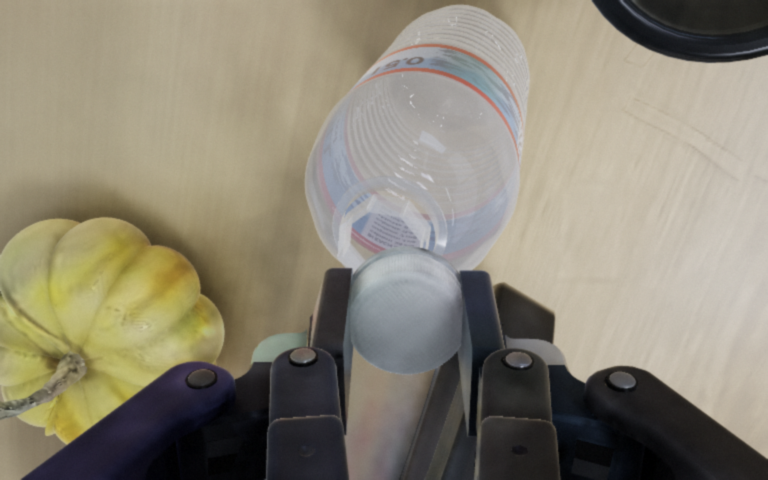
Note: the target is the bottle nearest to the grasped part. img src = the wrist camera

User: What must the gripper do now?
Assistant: Tilt the grasped part's tail end 10° left and 4° away from the camera, pivoting on its leading end. Shift the grasped part 10 mm left and 5 mm toward the camera. Then push it straight on.
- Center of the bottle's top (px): (381, 249)
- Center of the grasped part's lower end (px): (406, 299)
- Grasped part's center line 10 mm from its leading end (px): (407, 321)
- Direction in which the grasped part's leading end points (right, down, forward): [0.01, -0.42, 0.91]
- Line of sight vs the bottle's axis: 28°
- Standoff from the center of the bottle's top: 10 mm
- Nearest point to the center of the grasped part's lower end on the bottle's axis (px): (372, 267)
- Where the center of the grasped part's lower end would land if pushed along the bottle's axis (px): (412, 280)
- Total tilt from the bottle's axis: 10°
